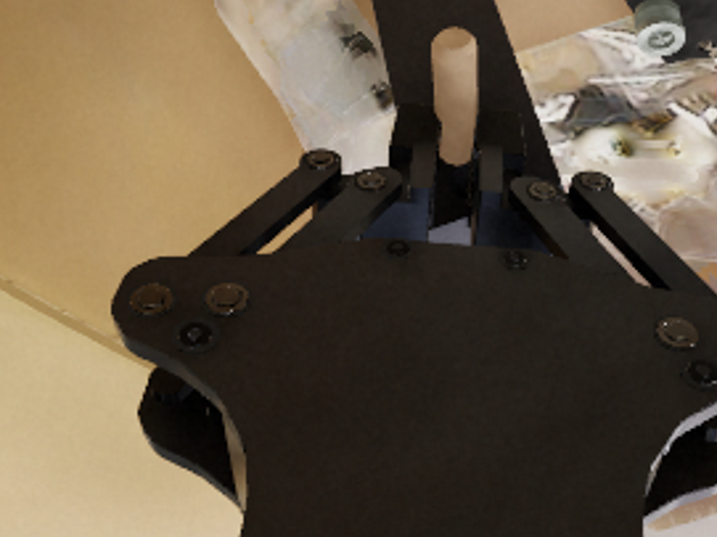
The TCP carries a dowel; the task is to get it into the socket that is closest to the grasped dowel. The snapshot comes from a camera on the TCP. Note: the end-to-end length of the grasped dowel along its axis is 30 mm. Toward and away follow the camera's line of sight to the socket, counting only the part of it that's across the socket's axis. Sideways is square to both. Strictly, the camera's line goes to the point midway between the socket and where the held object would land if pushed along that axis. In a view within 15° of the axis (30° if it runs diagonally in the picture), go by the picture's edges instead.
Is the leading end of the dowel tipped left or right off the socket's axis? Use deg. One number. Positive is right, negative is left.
-15.9

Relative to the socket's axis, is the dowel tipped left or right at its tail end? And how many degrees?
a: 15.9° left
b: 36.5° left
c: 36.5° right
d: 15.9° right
d

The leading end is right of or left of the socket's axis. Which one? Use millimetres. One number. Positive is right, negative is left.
0.2
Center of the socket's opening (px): [469, 180]
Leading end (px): [457, 154]
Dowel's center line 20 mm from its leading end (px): [455, 80]
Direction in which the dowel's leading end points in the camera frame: [-0.02, 0.69, 0.72]
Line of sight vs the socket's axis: 36.5°
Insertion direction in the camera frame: [0.23, 0.58, 0.78]
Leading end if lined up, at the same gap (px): [457, 156]
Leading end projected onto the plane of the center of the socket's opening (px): [469, 178]
